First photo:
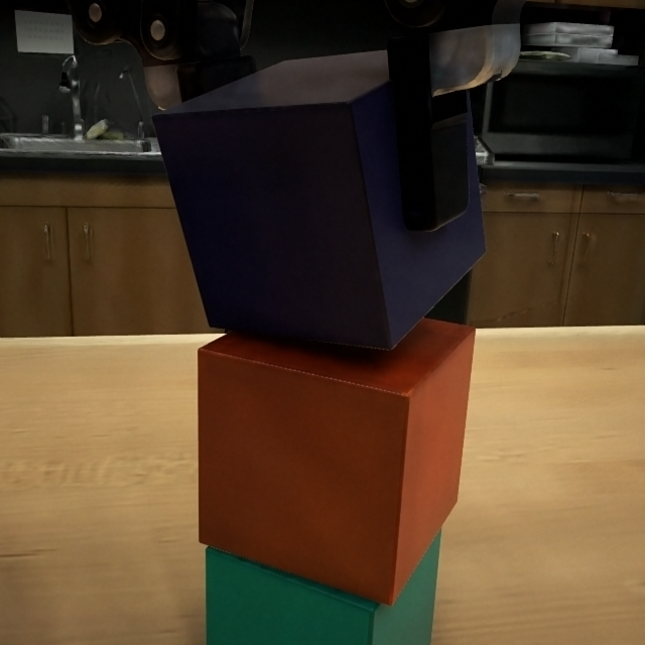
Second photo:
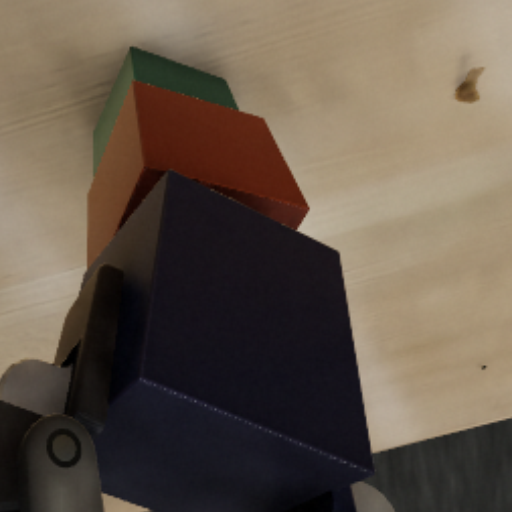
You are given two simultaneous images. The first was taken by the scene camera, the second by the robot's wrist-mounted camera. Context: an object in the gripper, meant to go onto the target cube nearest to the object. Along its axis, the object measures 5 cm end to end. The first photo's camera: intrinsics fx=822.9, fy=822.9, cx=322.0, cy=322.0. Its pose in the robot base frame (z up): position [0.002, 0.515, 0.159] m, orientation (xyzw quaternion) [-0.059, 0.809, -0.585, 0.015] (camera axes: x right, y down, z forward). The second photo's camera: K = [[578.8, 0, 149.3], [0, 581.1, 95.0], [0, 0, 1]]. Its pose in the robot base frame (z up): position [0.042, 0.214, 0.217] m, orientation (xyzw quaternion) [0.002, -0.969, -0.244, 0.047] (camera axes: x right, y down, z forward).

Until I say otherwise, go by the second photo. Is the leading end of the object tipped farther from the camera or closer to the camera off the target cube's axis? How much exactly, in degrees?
Closer, 6°
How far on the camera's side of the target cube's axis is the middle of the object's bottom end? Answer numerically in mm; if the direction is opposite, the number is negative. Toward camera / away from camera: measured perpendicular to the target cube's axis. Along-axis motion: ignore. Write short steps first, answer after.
The second photo: leading end at (203, 262), target cube at (195, 256)
The first photo: leading end at (350, 290), target cube at (345, 336)
Let g be the gap along the axis, d the offset away from the second photo's camera, and s the offset to the right in the second photo
s ≈ 1.9 mm
In the second photo it looks 1.9 mm out along the axis: 0.71 g + 0.71 d - 0.01 s = 1.9
In the first photo it looks 11.1 mm out along the axis: 0.94 g - 0.32 d + 0.06 s = 11.1
Solving: g = 9.4 mm, d = -6.7 mm
So: 6.7
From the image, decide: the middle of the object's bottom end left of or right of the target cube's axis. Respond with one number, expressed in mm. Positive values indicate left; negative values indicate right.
-1.9
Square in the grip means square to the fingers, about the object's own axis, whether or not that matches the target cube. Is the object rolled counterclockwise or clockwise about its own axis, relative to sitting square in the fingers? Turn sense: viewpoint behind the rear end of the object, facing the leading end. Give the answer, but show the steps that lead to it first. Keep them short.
Across its leading end, its midline runs from (122, 224) to (280, 297)
Square in the fingers, that would run from (121, 226) to (282, 296)
So it's rolled about 2° clockwise
So: Clockwise
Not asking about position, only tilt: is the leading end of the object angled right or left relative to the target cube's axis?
Right
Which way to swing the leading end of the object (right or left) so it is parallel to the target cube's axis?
Left
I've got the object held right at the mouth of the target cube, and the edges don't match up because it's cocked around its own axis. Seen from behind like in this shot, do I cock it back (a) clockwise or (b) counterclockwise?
b
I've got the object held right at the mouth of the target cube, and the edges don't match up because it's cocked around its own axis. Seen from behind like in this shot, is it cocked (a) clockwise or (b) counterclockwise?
a
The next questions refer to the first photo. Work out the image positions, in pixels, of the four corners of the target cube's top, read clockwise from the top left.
(194, 347), (298, 293), (478, 326), (409, 395)
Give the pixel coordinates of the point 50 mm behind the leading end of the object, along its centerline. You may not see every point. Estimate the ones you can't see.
(310, 78)
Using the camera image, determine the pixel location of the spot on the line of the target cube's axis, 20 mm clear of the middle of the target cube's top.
(349, 253)
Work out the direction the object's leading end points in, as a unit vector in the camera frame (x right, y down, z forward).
[0.19, 0.88, 0.43]
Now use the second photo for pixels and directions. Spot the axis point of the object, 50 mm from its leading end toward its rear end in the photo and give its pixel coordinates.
(189, 471)
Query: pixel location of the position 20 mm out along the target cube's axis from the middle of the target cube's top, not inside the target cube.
(208, 312)
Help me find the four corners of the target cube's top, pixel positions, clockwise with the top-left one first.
(143, 165), (312, 208), (237, 330), (84, 301)
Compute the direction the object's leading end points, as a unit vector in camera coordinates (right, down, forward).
[0.13, -0.59, 0.79]
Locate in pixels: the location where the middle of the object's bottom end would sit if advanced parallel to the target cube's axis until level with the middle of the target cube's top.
(198, 237)
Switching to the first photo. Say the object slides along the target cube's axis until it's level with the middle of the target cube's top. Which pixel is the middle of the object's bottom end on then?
(348, 327)
